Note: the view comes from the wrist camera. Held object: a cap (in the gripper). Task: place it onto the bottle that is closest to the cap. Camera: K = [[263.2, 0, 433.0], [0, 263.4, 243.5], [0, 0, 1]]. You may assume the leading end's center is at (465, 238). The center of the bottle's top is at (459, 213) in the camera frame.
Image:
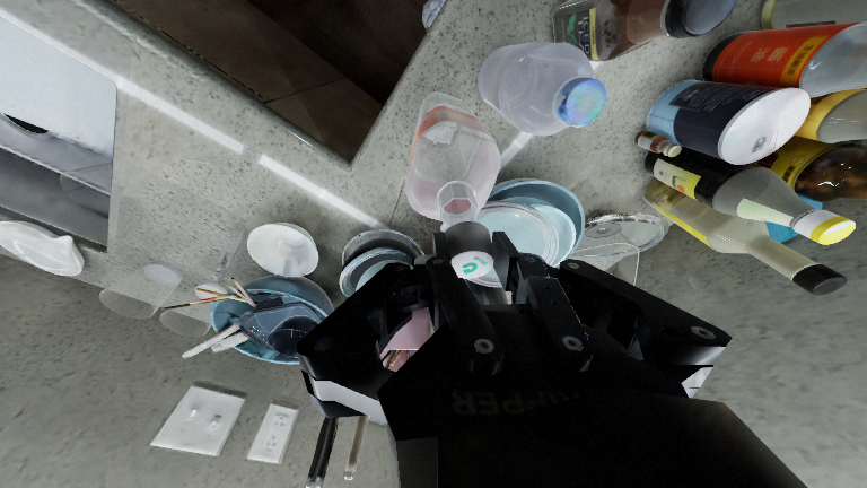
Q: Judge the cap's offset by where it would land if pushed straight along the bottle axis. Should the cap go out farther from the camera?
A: No
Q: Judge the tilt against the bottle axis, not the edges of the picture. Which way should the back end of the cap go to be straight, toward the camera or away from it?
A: Toward the camera, by 13°.
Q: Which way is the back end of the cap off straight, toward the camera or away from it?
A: Away from the camera, by 13°.
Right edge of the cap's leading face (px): (489, 234)
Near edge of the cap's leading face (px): (461, 221)
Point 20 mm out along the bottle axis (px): (462, 228)
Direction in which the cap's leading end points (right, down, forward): [-0.04, -0.75, 0.66]
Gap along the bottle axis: 20.1 mm
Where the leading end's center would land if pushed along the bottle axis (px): (462, 223)
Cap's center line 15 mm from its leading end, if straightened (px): (468, 251)
